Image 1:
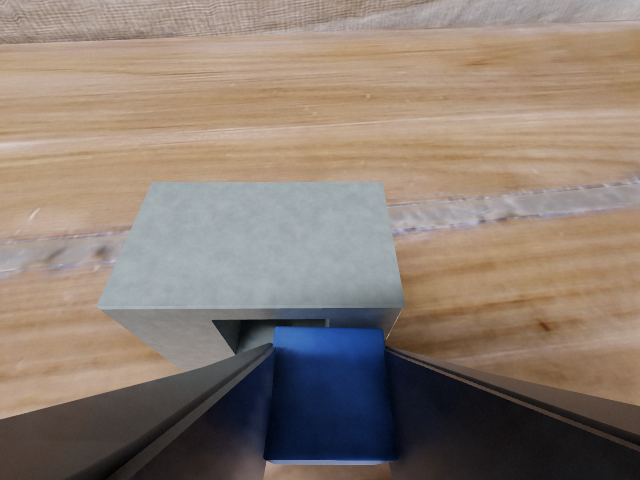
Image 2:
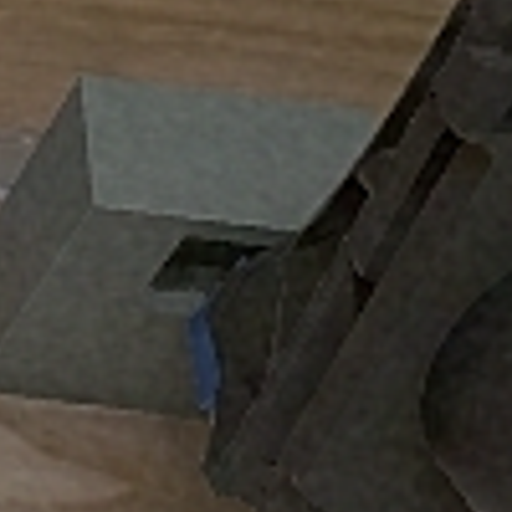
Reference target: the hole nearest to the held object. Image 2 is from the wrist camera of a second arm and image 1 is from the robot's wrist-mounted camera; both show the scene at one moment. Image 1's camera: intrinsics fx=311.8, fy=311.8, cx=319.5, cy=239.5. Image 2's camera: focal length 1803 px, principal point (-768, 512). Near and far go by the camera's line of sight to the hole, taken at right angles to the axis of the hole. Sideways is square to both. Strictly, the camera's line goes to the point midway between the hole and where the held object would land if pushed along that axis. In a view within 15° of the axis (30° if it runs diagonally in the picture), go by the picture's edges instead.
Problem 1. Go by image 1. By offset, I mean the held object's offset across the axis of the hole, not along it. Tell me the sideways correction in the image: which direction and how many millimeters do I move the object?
Left, 13.1 mm
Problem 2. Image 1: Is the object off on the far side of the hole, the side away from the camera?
Yes
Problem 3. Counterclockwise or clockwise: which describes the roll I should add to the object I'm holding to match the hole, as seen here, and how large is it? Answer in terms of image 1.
Counterclockwise, 2°.
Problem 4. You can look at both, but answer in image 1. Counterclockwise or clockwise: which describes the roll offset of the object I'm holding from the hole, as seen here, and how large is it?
Clockwise, 2°.
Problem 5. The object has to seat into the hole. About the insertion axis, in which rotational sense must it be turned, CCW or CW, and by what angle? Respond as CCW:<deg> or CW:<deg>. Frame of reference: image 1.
CCW:2
